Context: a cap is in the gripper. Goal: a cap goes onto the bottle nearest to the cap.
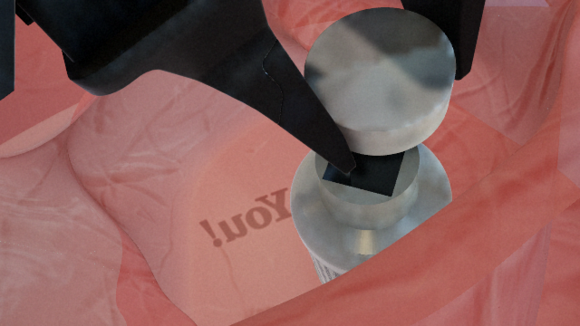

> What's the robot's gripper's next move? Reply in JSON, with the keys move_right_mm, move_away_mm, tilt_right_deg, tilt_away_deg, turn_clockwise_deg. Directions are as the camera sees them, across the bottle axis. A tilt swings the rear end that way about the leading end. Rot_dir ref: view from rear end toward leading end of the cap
{"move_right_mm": -4.1, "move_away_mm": -14.6, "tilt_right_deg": 2, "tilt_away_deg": 6, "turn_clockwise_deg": 0}
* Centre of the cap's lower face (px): (378,94)
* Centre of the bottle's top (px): (366,157)
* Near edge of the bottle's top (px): (366,205)
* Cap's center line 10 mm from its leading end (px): (377,74)
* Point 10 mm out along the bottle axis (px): (365,139)
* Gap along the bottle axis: 12 mm
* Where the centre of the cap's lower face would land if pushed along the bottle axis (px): (378,117)
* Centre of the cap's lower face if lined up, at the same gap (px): (365,136)
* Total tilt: 6°
